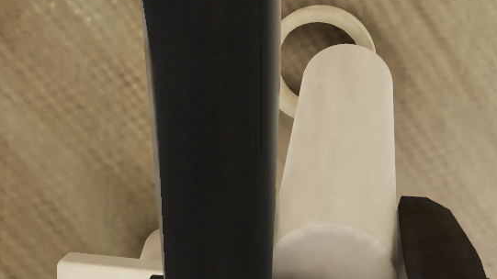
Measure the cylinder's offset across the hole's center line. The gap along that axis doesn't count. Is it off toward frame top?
No
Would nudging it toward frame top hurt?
No
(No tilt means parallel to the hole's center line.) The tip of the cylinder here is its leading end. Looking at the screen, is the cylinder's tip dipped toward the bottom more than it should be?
No
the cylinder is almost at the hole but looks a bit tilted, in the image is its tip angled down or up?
its tip is angled up.
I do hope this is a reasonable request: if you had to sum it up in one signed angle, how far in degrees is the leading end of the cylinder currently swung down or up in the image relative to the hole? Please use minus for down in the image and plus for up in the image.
+17°
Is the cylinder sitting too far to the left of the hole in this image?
No
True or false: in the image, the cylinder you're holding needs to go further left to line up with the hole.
True
